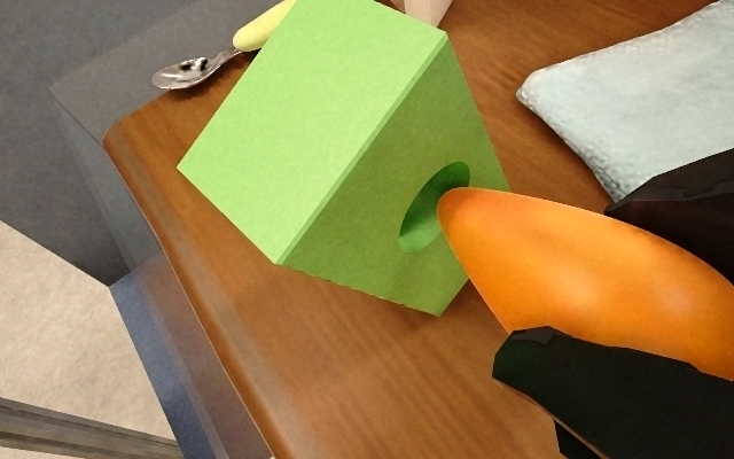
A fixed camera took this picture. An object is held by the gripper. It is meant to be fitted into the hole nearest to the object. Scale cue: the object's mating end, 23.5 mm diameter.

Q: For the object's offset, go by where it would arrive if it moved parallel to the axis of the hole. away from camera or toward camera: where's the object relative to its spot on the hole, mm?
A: toward camera, 7.0 mm
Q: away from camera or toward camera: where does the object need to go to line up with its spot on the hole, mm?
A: away from camera, 7.0 mm
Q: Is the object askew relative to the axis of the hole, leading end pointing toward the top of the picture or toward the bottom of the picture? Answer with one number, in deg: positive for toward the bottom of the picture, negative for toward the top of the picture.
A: -0.9
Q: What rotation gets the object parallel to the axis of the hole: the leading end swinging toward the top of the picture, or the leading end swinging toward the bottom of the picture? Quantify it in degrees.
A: Down, 0.9°
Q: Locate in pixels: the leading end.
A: (441,198)
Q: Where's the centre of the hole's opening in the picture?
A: (435,208)
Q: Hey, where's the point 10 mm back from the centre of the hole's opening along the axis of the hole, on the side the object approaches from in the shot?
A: (469,232)
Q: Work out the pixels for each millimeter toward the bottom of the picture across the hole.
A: 4.3
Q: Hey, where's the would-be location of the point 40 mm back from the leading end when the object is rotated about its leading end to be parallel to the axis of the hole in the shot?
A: (615,313)
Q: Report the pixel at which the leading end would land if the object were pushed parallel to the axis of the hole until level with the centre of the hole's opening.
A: (432,191)
